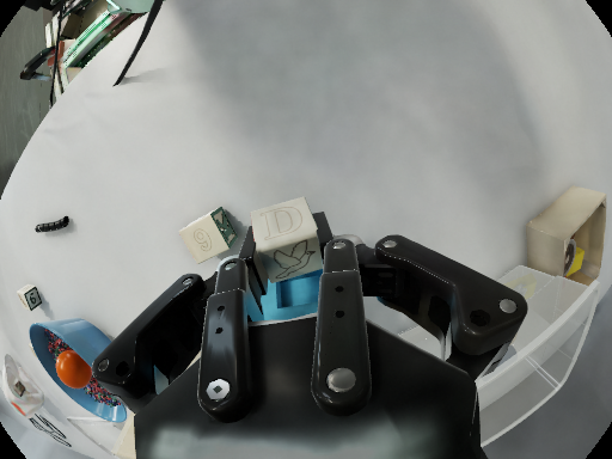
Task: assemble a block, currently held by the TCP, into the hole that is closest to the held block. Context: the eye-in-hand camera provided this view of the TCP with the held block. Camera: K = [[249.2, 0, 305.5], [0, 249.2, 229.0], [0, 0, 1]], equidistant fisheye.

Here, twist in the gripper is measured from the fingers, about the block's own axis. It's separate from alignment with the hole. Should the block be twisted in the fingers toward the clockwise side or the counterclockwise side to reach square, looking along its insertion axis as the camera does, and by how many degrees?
the clockwise side, 8 degrees

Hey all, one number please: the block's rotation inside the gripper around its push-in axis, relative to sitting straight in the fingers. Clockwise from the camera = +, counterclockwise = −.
-8°

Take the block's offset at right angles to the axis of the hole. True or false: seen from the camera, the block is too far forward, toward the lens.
False

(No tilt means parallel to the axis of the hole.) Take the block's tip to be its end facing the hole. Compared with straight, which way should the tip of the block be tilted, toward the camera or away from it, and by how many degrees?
Toward the camera, 6°

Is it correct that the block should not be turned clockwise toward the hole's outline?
No
